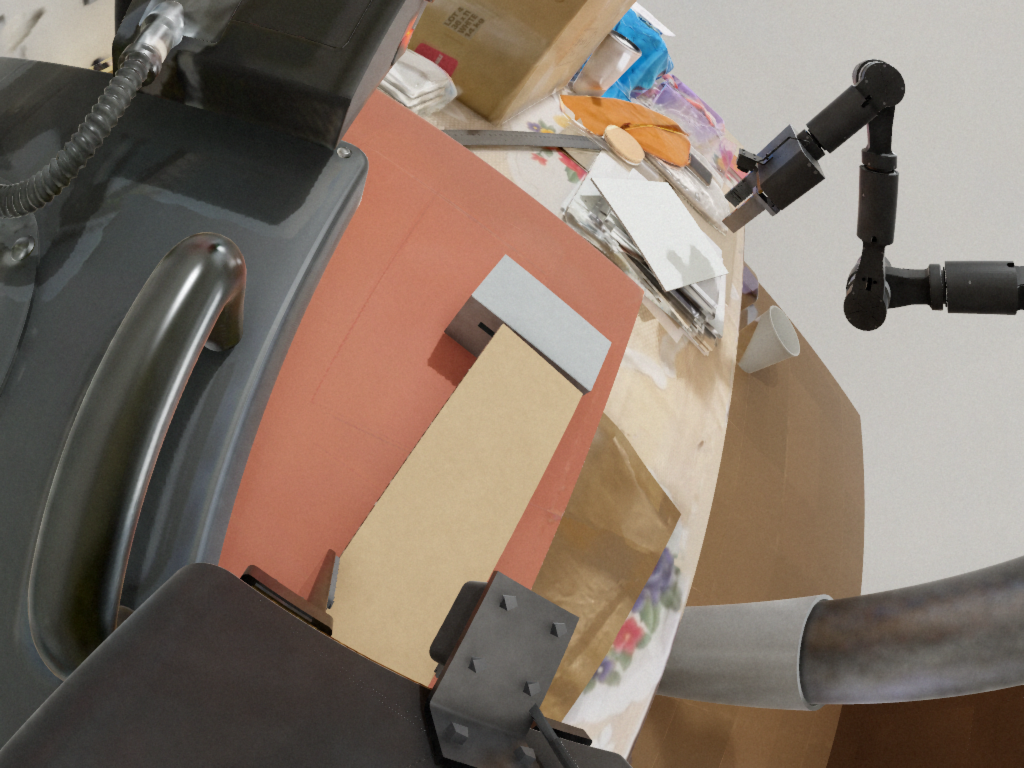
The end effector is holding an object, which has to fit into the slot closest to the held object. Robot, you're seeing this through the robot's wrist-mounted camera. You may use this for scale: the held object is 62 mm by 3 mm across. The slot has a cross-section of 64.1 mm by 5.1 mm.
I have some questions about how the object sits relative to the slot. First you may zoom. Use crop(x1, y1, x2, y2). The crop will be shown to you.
crop(200, 208, 760, 768)
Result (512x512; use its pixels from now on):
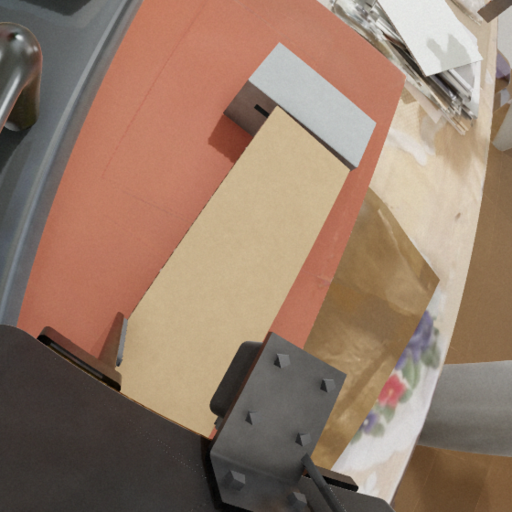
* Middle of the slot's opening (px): [292, 135]
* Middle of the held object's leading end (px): [313, 139]
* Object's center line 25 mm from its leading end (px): [296, 168]
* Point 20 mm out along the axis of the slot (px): [279, 155]
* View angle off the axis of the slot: 51.2°
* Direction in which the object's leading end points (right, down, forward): [0.44, -0.70, 0.56]
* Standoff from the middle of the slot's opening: 10.9 mm
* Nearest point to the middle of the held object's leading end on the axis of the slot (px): [285, 146]
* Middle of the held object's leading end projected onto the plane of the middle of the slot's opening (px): [320, 127]

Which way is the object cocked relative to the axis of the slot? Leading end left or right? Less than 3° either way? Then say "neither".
neither

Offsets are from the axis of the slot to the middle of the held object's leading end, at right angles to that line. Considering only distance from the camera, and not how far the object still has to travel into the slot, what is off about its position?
It is too close to the camera

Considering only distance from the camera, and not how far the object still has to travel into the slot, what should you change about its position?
Move it farther from the camera

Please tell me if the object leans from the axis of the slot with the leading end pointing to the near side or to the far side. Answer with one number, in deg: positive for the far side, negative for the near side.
-1.1

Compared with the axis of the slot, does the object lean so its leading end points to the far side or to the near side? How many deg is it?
1.1° to the near side

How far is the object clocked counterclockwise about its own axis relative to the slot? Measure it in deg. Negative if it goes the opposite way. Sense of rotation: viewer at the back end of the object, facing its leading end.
-3.1
